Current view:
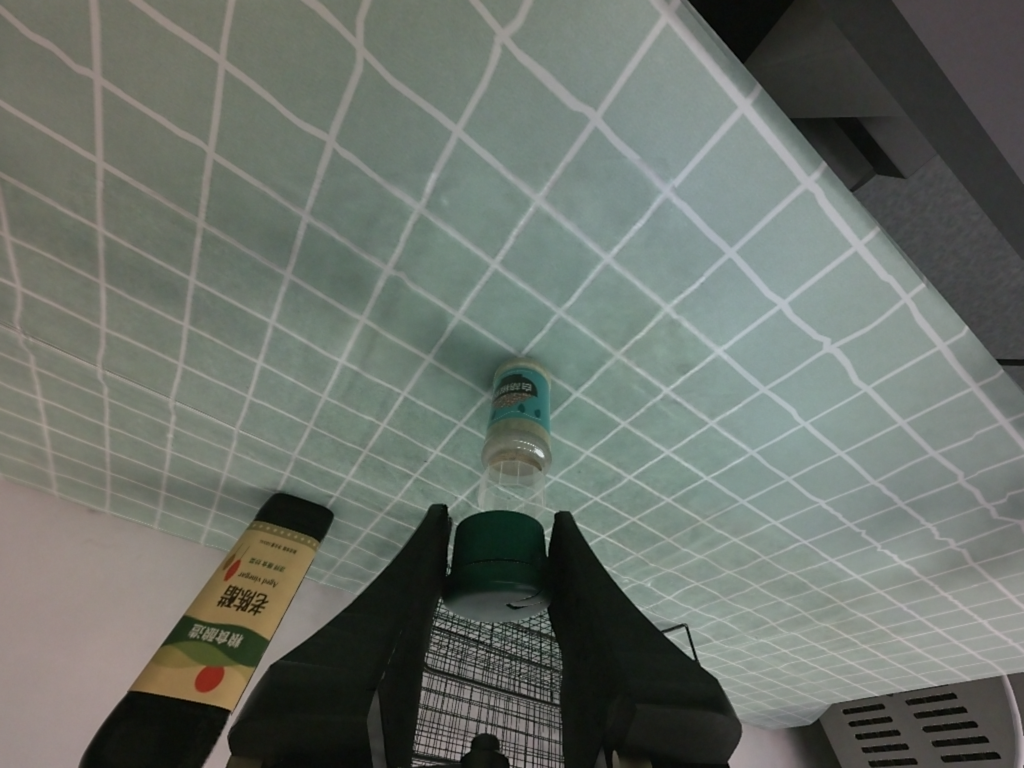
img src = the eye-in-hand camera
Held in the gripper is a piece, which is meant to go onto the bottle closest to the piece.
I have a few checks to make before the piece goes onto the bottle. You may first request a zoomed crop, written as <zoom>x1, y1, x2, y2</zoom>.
<zoom>360, 350, 640, 630</zoom>
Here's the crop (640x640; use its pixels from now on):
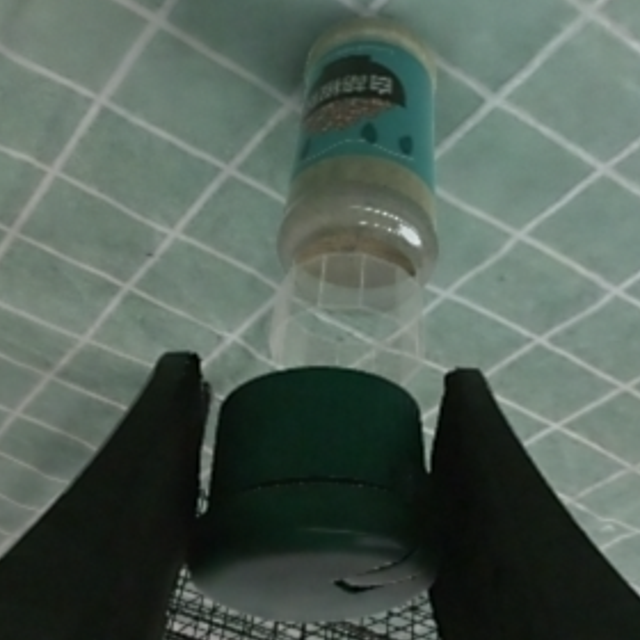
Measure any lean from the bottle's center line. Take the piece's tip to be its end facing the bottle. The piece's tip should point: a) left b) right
b
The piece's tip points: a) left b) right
a
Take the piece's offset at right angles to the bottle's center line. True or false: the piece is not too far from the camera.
True
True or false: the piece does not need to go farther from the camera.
False
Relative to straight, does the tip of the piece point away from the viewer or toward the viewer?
toward
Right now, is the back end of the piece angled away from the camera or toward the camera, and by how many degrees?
Away from the camera, 3.6 degrees
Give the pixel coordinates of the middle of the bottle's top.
[347, 354]
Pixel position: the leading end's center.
[320, 418]
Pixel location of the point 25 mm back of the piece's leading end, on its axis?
[317, 591]
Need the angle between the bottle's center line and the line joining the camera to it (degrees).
55.7°
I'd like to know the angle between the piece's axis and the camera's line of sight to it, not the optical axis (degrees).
63.4°
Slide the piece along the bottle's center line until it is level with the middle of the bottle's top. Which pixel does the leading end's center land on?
[332, 299]
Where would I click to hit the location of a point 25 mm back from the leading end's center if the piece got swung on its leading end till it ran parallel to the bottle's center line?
[302, 586]
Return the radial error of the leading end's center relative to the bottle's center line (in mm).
17.0 mm
